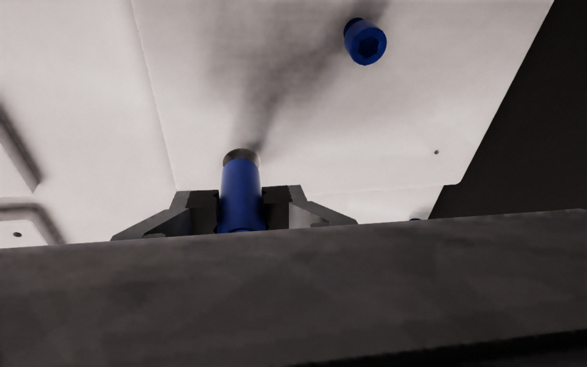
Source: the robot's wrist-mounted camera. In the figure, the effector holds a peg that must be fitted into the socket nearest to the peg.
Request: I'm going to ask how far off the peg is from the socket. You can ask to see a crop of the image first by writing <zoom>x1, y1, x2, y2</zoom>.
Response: <zoom>150, 90, 310, 250</zoom>
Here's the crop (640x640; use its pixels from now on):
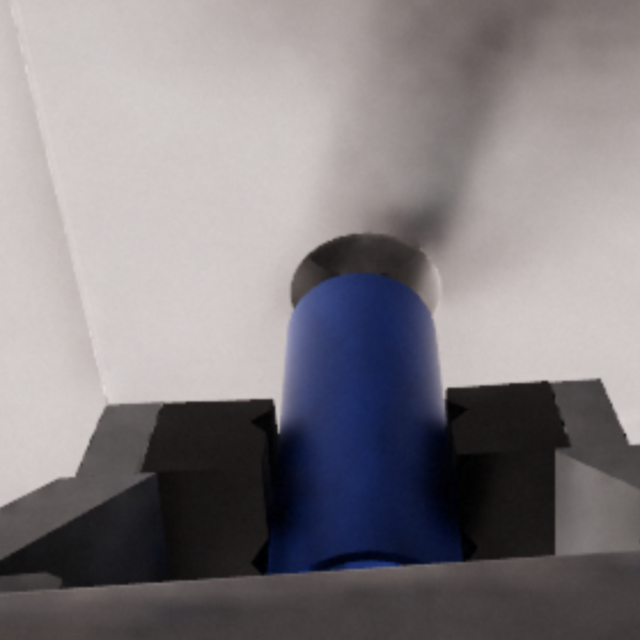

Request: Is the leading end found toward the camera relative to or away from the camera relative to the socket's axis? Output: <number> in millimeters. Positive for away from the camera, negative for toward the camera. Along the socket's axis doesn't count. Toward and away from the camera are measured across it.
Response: -1.6

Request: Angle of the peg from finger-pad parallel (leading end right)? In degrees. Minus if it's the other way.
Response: 0

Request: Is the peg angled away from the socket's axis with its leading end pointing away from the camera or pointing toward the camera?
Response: Away

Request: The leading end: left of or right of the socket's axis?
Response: Left

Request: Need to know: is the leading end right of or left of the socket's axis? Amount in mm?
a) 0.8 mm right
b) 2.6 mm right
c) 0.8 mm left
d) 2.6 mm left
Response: c
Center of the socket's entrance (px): (366, 293)
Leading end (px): (362, 337)
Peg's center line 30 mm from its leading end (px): (365, 496)
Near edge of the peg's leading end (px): (358, 270)
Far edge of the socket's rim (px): (370, 348)
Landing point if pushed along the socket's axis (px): (358, 282)
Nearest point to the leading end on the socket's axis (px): (370, 348)
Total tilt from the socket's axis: 13°
